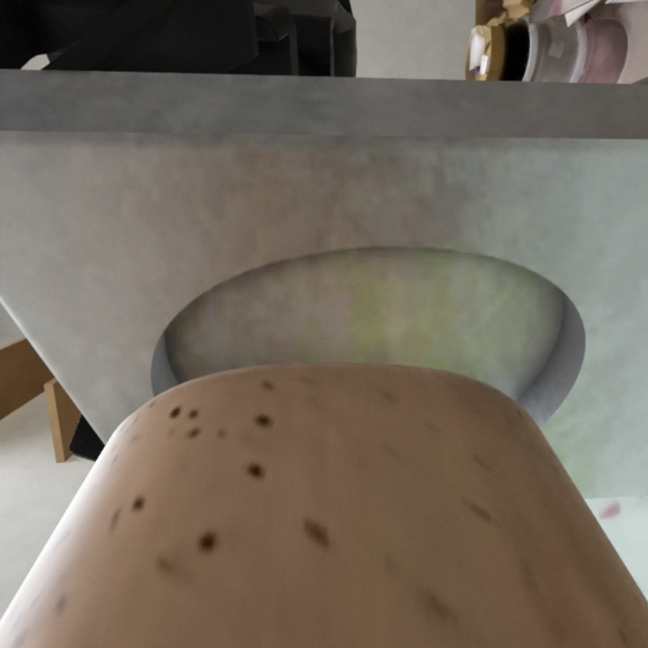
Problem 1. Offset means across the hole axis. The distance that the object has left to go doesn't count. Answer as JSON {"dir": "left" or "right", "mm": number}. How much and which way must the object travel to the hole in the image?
{"dir": "right", "mm": 9}
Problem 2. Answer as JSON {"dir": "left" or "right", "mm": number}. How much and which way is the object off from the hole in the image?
{"dir": "left", "mm": 9}
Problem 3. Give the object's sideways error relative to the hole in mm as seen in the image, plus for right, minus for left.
-9 mm
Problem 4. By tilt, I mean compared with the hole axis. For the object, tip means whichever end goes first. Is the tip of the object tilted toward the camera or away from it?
away
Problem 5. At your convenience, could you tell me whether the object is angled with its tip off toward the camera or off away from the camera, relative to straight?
Away
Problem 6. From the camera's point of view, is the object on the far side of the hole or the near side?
The far side
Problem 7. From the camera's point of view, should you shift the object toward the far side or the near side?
The near side
